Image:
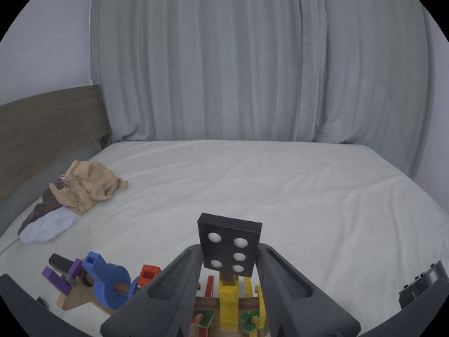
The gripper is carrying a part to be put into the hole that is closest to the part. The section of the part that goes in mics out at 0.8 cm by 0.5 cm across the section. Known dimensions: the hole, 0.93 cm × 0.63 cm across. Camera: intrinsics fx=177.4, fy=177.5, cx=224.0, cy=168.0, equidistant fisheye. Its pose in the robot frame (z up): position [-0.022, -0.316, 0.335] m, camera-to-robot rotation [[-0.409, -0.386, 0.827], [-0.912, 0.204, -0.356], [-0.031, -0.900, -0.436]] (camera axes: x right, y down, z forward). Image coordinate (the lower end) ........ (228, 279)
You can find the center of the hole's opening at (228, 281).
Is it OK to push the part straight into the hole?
Not yet. Twist the part 13.7° anticlockwise, as seen from its rear end. Then slide it straight in.
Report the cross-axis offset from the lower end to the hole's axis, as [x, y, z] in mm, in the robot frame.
[0.1, -0.5, 0.0]
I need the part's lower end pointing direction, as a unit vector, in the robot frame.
[0.02, 0.02, -1.00]
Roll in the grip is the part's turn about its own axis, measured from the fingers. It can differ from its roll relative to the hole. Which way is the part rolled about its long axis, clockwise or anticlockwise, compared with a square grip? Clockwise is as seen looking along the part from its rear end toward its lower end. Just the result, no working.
Clockwise
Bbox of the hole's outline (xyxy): [221, 277, 236, 285]
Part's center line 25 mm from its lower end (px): (228, 260)
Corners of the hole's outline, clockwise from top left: (221, 277), (236, 277), (236, 285), (221, 285)
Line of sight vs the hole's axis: 27.7°
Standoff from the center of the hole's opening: 3.2 mm
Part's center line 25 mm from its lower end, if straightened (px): (227, 260)
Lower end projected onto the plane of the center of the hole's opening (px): (228, 281)
